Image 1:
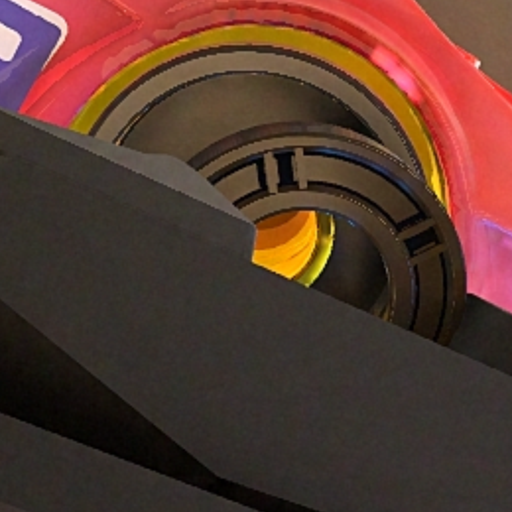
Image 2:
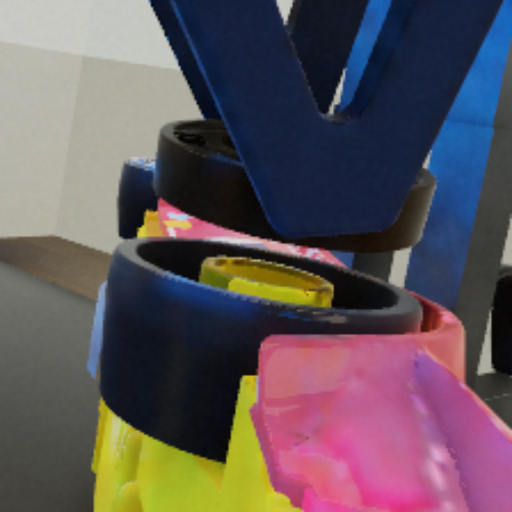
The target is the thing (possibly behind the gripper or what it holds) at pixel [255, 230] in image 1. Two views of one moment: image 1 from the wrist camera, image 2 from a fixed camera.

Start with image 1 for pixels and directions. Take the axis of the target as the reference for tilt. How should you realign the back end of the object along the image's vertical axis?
Tilt it up
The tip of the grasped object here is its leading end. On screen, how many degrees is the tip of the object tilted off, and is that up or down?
4°, up
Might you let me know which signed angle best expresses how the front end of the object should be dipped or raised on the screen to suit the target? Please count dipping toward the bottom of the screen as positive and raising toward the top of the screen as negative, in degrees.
+4°
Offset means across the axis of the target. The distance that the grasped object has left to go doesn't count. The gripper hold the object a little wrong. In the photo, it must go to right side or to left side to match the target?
Left side
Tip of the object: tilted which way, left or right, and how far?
6° to the left
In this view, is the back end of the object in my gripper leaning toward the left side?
No
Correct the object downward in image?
No
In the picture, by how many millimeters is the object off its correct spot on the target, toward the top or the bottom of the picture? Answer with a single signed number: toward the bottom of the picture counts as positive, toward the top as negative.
+3.8 mm
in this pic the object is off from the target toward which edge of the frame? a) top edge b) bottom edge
b
